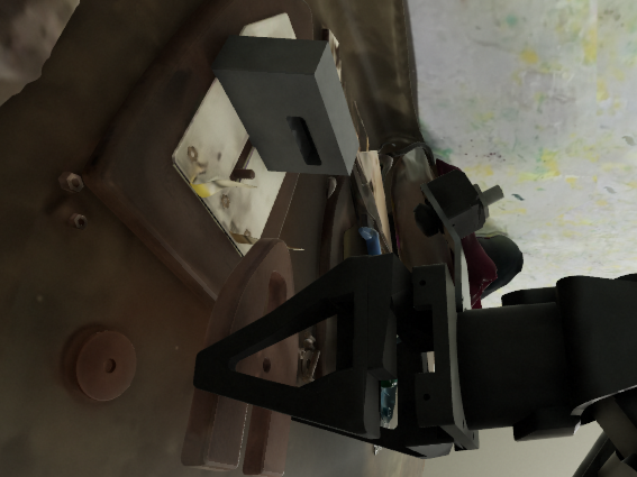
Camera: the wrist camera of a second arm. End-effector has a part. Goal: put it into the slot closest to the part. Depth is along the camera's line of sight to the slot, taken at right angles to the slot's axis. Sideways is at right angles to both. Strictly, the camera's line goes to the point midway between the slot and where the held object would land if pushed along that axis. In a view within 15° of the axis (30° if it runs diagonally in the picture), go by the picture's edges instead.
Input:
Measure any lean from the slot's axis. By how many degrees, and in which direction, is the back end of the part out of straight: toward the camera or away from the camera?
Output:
5.6°, away from the camera

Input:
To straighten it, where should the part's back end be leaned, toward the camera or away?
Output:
It should be leaned toward the camera.

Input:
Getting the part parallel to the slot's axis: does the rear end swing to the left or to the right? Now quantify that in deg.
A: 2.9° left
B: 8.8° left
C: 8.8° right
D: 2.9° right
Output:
B

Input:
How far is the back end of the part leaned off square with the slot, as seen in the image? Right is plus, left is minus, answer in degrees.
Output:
8.8°
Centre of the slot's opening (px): [305, 142]
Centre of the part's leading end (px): [276, 241]
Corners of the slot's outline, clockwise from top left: [284, 115], [303, 117], [323, 165], [306, 164]
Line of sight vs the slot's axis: 44.7°
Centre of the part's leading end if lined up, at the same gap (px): [267, 238]
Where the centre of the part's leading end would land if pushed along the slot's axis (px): [312, 144]
